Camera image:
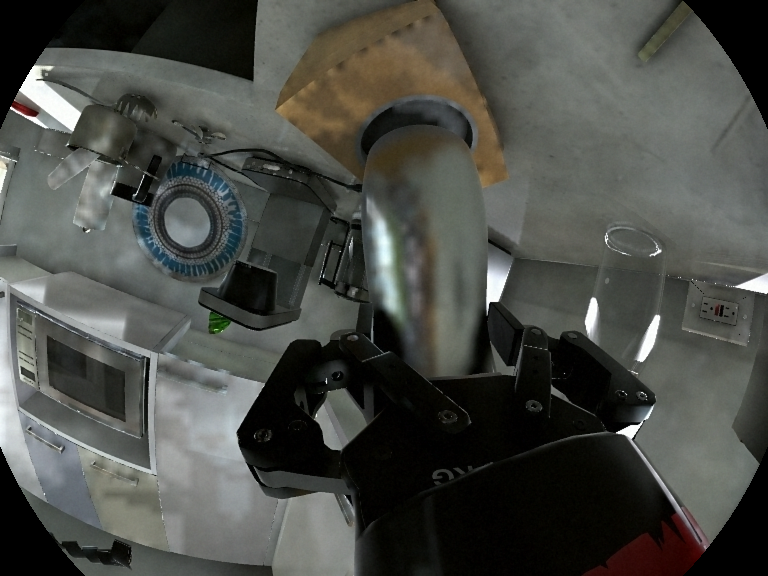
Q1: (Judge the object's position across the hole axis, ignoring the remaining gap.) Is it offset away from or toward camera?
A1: Away

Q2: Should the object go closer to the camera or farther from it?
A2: Closer

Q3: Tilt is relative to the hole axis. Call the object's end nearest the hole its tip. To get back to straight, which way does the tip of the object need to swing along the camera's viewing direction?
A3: Away from the camera

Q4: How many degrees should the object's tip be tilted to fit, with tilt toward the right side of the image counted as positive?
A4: -7°

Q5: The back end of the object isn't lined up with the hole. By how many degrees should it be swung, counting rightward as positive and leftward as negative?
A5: +7°
